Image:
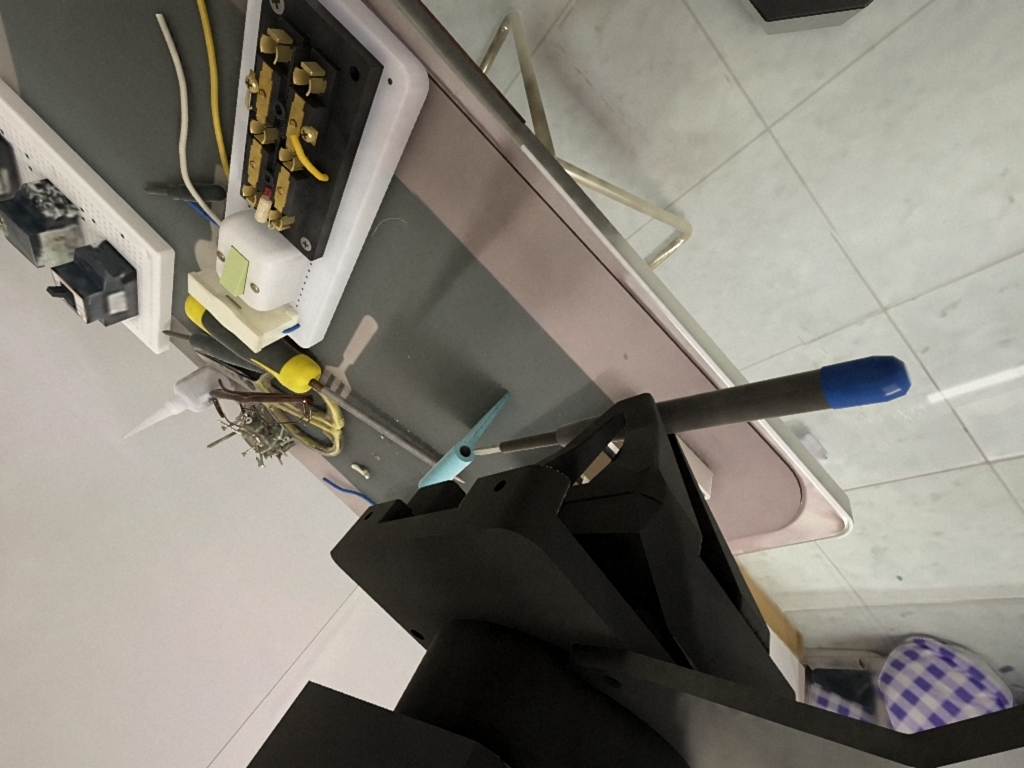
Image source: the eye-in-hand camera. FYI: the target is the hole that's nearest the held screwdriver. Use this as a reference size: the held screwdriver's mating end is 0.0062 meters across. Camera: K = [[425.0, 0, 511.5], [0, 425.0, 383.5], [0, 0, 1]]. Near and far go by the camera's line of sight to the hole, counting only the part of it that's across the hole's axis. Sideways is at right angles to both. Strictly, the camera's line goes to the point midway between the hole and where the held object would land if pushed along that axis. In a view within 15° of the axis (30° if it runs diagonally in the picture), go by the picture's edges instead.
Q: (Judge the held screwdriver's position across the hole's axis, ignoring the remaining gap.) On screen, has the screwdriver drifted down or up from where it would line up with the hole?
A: Down

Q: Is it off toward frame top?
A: No

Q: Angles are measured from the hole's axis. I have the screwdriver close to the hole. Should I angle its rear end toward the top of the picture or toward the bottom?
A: Top

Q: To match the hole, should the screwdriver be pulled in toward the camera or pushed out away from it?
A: Pulled in
